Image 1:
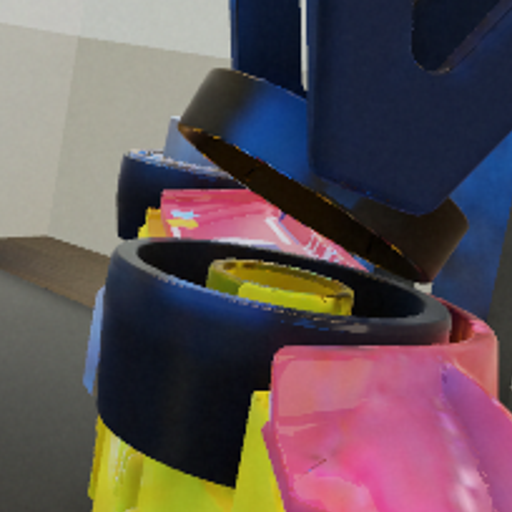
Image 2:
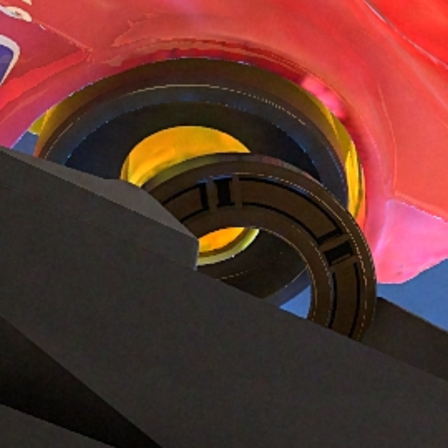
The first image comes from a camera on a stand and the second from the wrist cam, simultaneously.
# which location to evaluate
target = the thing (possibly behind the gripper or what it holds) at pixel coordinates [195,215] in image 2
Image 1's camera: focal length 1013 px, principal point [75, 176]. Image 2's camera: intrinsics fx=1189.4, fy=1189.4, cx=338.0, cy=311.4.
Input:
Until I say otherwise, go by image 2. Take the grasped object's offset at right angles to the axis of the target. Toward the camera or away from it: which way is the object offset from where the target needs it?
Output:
Away
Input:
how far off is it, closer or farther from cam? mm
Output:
farther, 3.9 mm
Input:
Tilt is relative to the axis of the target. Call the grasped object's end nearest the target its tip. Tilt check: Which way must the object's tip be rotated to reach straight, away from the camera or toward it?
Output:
The tip must be rotated 25° toward the camera.
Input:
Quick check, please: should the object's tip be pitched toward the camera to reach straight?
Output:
Yes
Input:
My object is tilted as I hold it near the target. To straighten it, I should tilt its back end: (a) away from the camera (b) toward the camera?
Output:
a
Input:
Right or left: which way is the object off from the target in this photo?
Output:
It's off to the right.
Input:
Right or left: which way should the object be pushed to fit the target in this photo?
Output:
It should be pushed to the left.
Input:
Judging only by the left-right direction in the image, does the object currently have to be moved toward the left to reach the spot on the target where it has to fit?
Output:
Yes
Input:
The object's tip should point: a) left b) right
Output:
b
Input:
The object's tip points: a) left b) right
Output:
a
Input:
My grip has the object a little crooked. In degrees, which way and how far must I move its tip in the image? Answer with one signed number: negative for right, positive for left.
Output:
-5°
